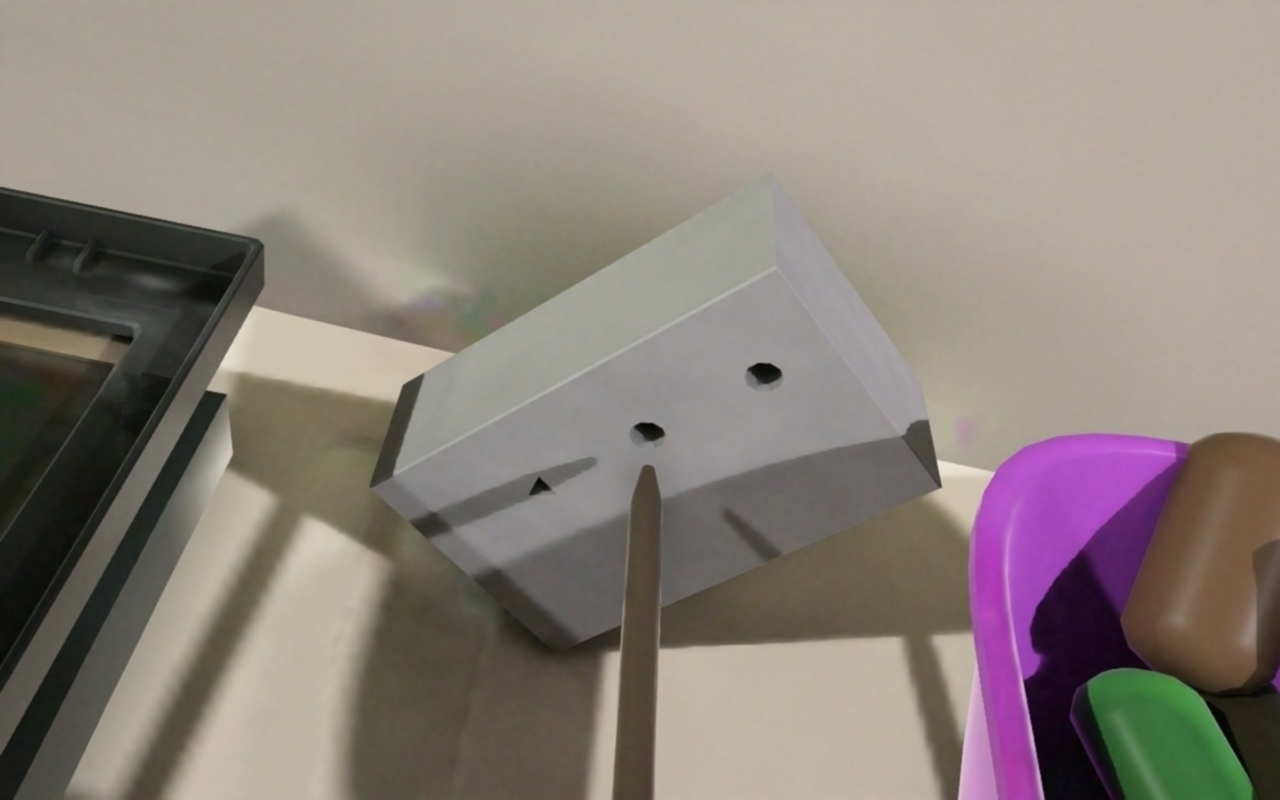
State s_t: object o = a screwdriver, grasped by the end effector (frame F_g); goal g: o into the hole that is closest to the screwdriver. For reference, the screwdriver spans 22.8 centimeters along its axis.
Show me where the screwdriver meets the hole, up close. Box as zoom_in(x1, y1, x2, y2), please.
zoom_in(550, 380, 780, 610)
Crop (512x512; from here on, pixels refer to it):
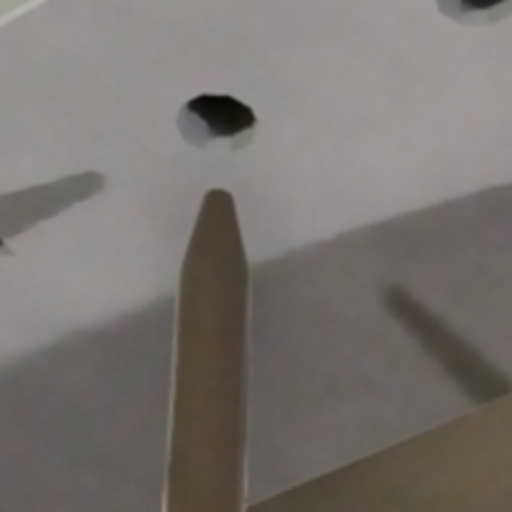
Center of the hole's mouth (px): (217, 124)
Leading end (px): (218, 200)
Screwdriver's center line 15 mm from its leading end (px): (212, 332)
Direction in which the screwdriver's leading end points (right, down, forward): [0.03, -0.58, 0.82]
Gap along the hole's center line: 0.90 cm
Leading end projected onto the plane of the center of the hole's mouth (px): (223, 123)
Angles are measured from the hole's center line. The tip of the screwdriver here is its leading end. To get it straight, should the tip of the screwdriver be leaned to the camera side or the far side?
Lean it 4.2° to the camera side.
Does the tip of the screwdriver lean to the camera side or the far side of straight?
It leans to the far side, by 4.2°.
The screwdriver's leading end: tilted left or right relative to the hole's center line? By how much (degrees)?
1.2° left
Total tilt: 4.3°
